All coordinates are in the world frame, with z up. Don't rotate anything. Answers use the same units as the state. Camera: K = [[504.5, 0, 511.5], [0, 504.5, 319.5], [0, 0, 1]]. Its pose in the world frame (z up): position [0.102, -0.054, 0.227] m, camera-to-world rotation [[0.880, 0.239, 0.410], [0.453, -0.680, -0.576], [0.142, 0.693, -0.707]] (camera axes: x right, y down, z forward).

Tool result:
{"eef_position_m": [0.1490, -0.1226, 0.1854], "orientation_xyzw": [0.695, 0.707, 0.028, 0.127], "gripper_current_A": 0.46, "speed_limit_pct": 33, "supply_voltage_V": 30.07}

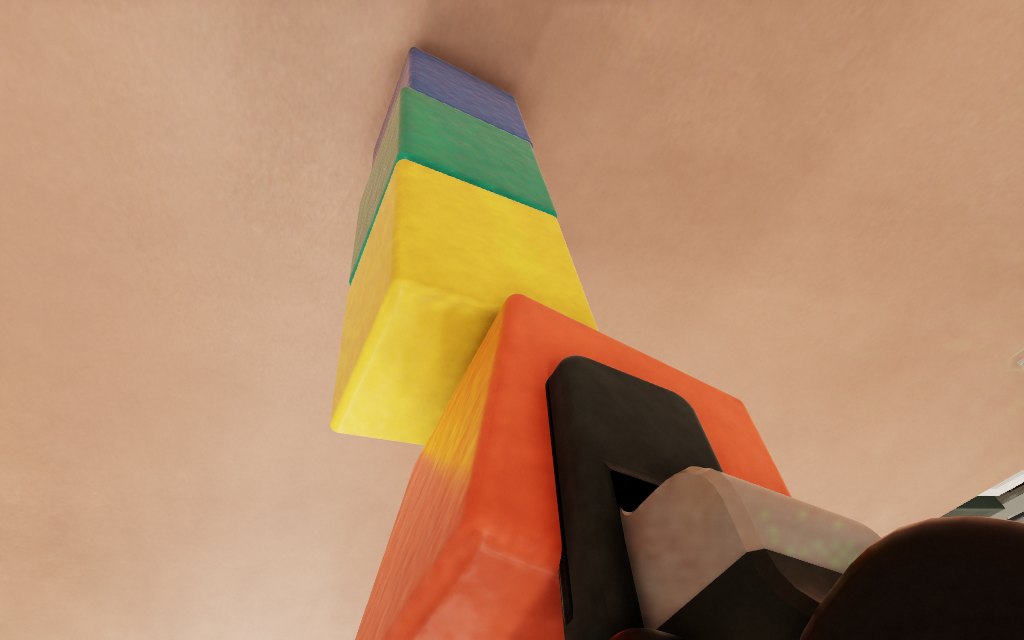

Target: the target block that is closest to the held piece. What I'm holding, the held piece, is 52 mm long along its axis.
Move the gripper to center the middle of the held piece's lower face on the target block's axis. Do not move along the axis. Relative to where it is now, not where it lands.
[-0.0177, -0.0121, 0.0000]
